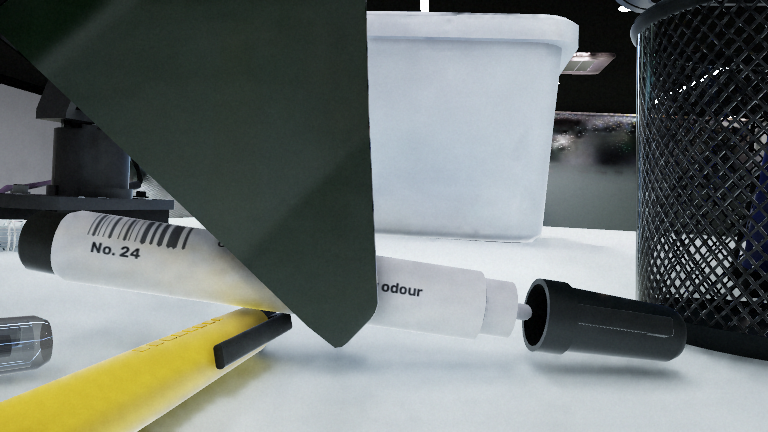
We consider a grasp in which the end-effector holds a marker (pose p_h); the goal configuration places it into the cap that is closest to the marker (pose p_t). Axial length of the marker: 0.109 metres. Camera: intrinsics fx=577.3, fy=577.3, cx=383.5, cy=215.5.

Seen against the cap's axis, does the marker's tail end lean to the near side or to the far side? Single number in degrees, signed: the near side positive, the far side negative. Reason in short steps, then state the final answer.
If it were straight, the marker would be seen about 70° from end-on
It's seen about 69° from end-on
Its tail end leans 70 - 69 = 1° to the near side, so its leading end points to the far side
=> +1
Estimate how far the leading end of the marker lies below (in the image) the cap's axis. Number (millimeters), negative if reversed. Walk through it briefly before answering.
Leading end at [531, 313], cap at [535, 314]
Gap along the axis ≈ 0.7 mm
Pushed straight in, it lands at [534, 313]
Its miss has a component of 0.7 px toward the top of the picture
Scale that way ≈ 4.45 px/mm
Offset = 0.7 / 4.45 = 0.2 mm
=> -0.2
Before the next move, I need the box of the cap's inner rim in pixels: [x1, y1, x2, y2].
[523, 283, 547, 345]
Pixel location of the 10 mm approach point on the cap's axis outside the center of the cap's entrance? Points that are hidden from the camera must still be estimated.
[492, 308]
